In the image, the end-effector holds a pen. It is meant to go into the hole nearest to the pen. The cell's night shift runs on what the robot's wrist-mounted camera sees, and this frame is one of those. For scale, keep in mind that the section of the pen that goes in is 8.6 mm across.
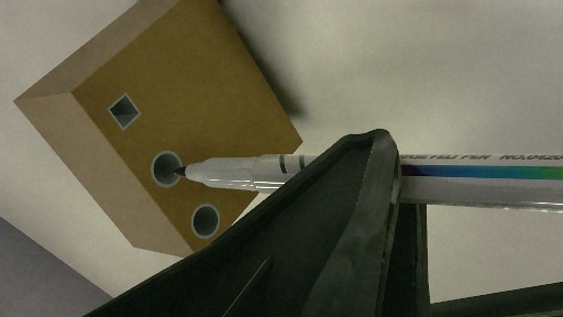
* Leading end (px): (175, 171)
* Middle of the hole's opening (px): (167, 169)
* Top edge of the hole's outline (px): (167, 153)
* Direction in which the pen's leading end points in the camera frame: [-0.74, -0.01, 0.67]
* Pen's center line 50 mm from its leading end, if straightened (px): (291, 176)
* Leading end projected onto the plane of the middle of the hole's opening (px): (167, 171)
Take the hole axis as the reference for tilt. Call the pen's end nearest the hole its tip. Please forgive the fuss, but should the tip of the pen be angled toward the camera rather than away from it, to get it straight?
No
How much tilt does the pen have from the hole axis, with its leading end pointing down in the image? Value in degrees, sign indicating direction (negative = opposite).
0
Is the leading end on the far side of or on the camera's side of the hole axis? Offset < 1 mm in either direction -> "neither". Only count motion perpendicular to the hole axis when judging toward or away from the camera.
neither
